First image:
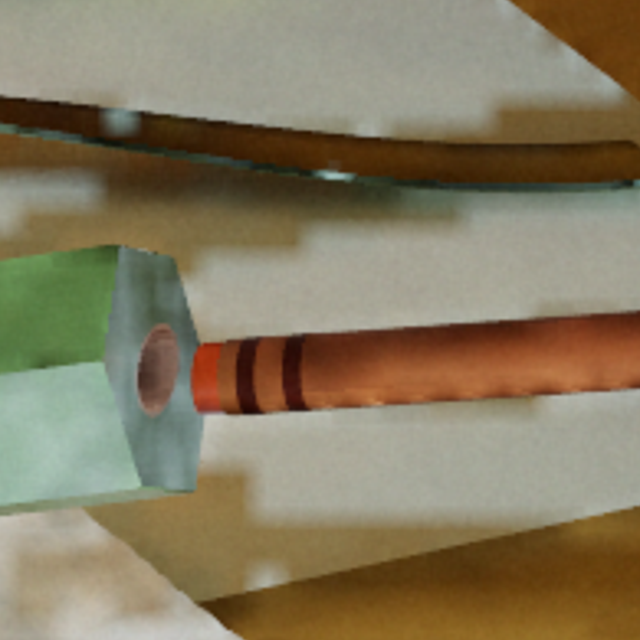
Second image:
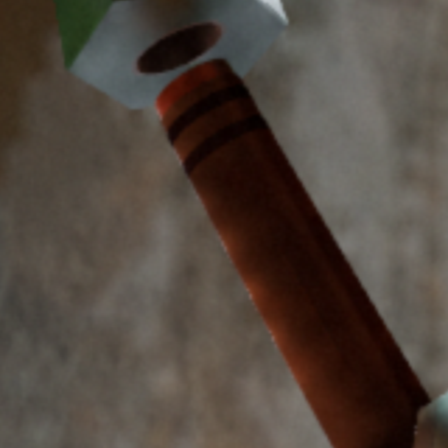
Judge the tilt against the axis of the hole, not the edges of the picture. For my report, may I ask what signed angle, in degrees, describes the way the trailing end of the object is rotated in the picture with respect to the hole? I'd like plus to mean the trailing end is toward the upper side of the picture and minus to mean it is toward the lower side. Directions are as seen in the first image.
-3°
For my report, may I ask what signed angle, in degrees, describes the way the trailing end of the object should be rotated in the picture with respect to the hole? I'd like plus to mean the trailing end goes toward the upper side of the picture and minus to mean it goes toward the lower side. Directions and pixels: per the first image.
+3°
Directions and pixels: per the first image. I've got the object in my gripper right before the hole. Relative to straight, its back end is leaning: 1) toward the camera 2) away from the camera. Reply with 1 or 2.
2
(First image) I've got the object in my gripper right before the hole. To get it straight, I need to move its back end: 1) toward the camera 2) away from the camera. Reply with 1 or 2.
1
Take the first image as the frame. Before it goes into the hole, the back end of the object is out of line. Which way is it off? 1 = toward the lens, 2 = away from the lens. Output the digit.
2
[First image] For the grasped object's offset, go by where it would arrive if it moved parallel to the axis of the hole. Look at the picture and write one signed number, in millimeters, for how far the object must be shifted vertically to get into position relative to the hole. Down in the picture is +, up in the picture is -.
-1.6 mm
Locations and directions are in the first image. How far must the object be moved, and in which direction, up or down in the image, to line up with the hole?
1.6 mm up
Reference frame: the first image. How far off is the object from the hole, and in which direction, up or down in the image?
1.6 mm down
